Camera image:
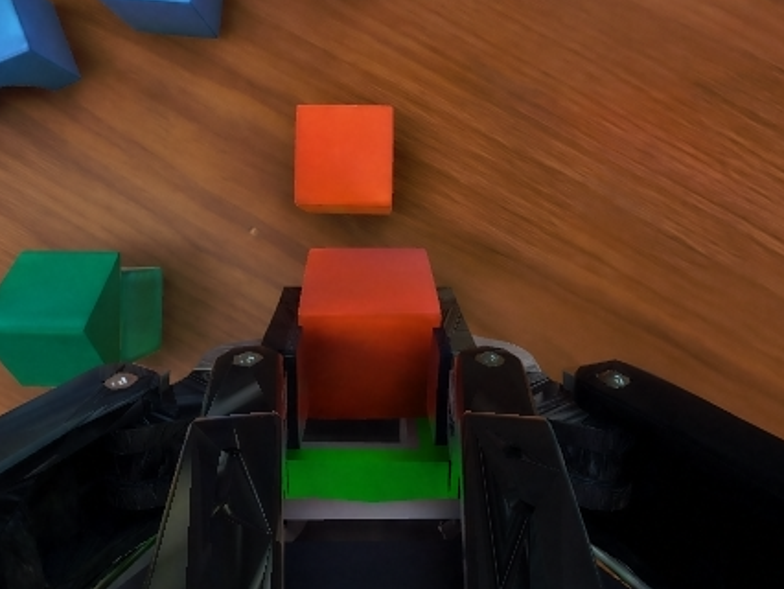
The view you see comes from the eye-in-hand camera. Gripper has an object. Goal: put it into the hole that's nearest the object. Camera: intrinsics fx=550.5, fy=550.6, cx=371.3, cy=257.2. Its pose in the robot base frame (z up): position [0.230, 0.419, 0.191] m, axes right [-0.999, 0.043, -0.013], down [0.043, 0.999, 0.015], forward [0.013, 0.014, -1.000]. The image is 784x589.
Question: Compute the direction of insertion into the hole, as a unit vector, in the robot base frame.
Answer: [0.06, 0.98, -0.21]
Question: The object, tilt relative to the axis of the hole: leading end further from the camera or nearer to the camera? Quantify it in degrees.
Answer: Further, 14 degrees
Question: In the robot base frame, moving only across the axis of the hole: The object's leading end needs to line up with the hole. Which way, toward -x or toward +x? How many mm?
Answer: +x, 6.1 mm
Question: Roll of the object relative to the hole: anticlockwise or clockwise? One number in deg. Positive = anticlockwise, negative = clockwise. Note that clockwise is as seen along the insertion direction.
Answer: 2
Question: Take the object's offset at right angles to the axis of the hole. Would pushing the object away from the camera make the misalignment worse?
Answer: Yes
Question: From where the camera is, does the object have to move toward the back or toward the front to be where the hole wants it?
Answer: front
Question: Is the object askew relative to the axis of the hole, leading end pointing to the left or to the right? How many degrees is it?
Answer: Right, 1 degree
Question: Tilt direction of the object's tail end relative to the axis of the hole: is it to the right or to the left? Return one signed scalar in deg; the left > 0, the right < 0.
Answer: 1
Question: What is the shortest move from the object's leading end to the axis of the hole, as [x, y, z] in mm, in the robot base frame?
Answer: [6.1, 1.1, 7.0]
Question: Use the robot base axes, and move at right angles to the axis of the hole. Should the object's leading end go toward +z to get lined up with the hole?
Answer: Yes
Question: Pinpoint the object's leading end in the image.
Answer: (367, 376)
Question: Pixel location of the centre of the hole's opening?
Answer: (341, 405)
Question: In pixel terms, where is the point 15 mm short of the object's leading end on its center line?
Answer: (367, 326)
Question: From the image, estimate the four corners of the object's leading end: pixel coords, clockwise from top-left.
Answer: (313, 340), (419, 340), (433, 419), (303, 420)
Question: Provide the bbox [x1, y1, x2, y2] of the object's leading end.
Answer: [303, 340, 433, 420]
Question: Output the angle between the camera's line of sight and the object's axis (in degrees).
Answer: 51 degrees
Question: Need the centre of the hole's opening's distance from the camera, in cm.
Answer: 13.6 cm
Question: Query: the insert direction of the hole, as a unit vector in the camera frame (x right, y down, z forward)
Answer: [-0.01, 0.97, 0.22]
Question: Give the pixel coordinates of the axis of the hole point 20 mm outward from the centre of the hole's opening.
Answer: (341, 326)
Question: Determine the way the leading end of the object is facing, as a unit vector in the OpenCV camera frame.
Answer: [-0.01, 0.89, 0.46]
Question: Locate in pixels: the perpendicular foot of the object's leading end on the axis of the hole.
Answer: (341, 388)
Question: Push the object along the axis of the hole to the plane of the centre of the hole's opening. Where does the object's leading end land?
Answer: (367, 392)
